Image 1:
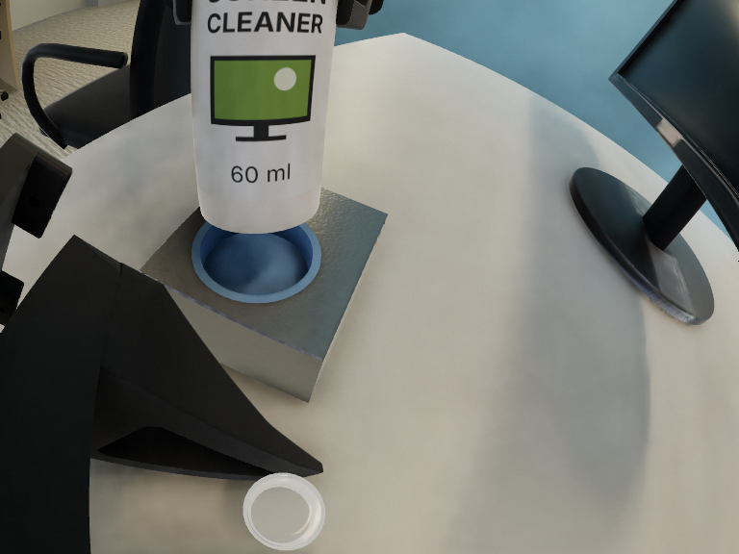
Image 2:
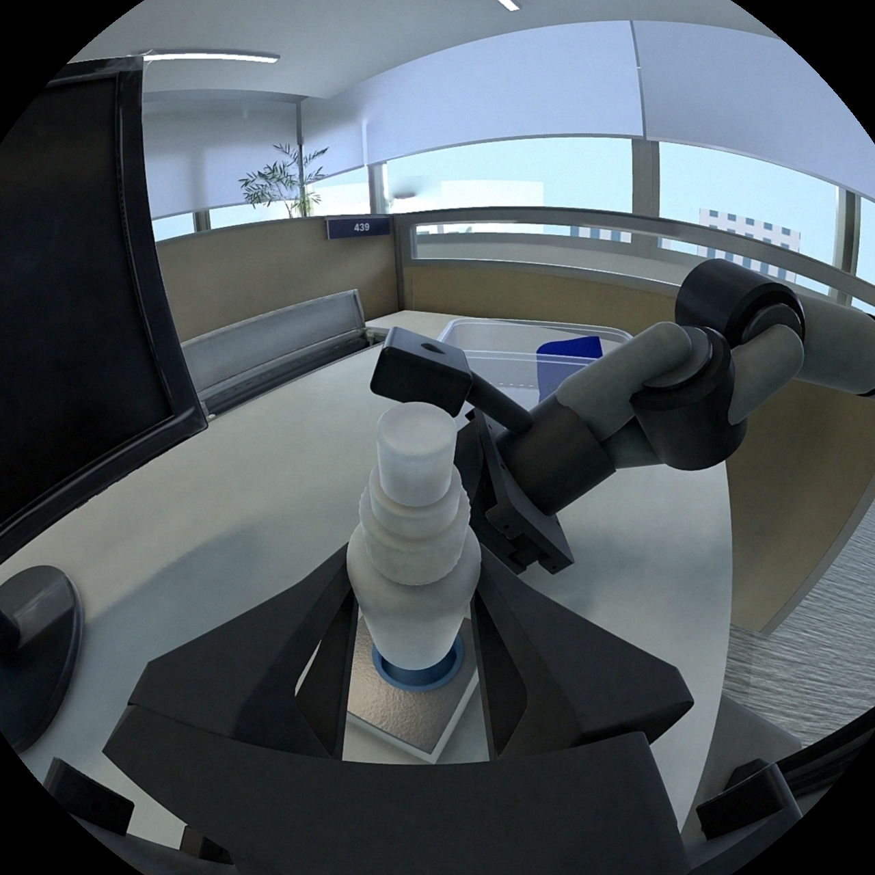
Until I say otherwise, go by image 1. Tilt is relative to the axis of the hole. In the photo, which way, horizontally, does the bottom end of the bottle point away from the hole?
Right
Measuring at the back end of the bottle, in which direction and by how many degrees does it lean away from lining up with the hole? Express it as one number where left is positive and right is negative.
+5°
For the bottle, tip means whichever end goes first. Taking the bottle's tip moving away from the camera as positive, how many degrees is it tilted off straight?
-13°
